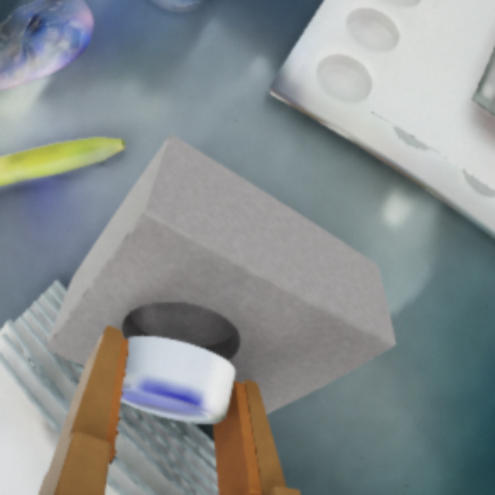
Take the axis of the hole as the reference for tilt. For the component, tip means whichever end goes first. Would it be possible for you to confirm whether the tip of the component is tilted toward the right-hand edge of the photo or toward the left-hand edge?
It is tilted toward the right-hand edge.
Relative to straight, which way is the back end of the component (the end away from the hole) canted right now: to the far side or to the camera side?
Far side
